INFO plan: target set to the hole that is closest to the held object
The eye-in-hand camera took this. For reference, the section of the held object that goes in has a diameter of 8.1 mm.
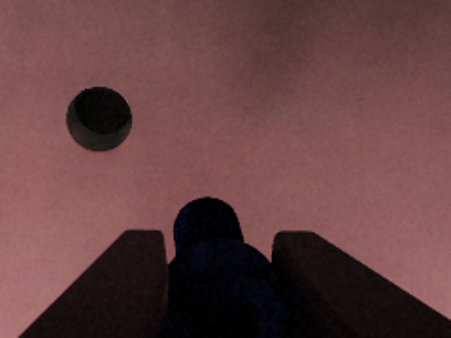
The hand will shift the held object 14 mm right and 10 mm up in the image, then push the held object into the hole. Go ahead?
No. That move goes the wrong way. Swing the held object's back end 5° up in the image, pivoting on its leading end. Move the held object 14 mm left and 10 mm up in the image. Then push it straight in.
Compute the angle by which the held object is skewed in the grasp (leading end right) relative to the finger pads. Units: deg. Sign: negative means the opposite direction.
0
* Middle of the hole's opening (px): [99, 119]
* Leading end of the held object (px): [206, 227]
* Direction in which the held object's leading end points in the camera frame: [-0.01, -0.34, 0.94]
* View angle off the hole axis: 9°
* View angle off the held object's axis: 20°
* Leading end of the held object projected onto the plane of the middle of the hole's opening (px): [198, 189]
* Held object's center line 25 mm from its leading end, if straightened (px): [218, 291]
